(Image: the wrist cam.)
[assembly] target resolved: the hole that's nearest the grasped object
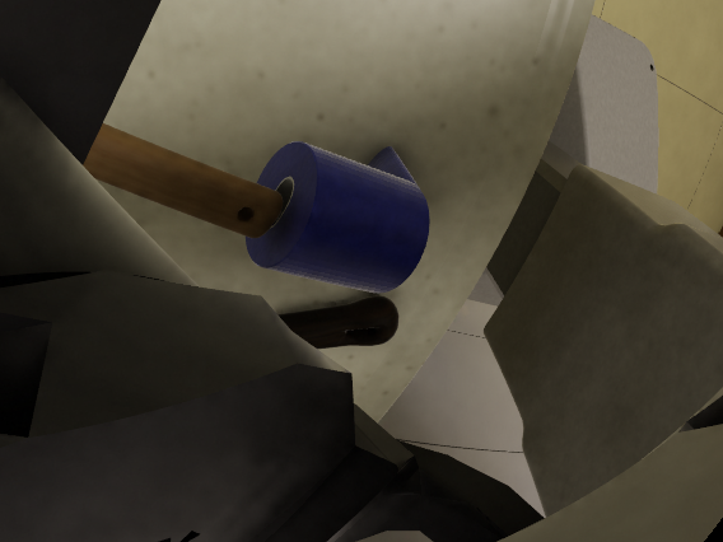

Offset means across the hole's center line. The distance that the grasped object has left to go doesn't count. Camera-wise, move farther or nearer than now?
Farther
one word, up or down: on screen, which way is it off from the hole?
down
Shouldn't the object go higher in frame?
Yes
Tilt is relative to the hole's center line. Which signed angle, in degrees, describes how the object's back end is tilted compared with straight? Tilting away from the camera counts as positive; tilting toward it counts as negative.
-4°
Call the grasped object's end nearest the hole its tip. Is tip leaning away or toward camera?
away
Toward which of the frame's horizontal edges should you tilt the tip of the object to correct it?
Toward the top edge
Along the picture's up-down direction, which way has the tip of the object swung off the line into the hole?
Downward
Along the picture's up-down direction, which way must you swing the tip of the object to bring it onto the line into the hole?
Upward
